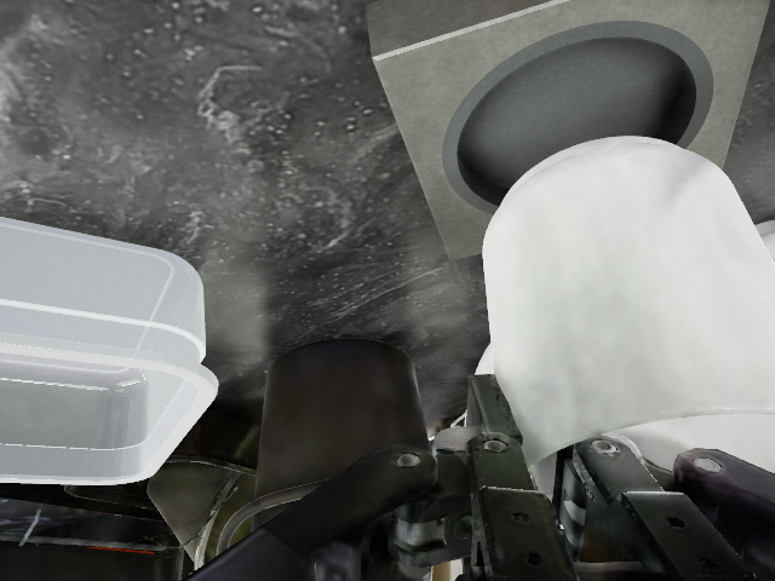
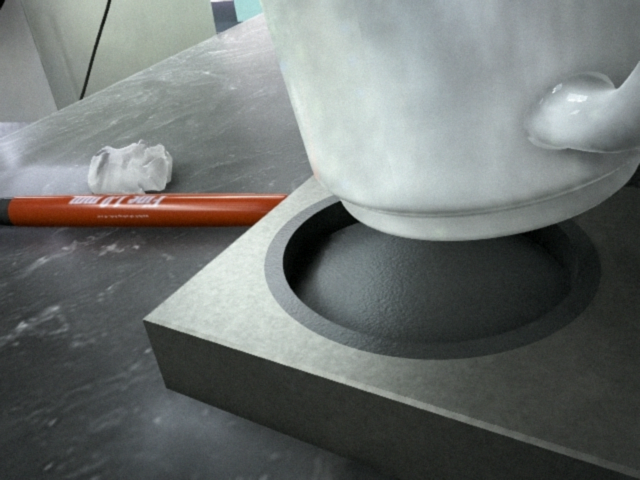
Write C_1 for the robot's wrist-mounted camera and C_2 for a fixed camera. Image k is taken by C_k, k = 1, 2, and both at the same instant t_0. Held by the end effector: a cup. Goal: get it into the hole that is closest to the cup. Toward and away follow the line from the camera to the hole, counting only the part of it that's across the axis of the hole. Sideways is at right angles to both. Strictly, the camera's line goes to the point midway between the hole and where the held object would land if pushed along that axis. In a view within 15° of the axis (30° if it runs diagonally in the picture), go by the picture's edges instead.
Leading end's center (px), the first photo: x=597, y=216
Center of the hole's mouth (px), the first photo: x=572, y=138
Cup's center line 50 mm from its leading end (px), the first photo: x=633, y=344
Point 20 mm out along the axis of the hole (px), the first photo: x=588, y=184
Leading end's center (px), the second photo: x=477, y=168
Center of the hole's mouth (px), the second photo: x=422, y=246
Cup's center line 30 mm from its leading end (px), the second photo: x=461, y=41
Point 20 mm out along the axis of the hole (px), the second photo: x=422, y=179
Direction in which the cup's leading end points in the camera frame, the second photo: [0.26, 0.84, 0.48]
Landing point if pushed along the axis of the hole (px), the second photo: x=472, y=251
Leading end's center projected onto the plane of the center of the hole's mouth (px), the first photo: x=578, y=162
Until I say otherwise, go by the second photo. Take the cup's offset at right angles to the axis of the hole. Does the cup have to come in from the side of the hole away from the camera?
No
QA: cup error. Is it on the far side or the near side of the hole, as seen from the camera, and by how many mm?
Near side, 1.8 mm
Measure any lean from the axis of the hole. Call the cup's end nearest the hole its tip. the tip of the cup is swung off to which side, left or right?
right
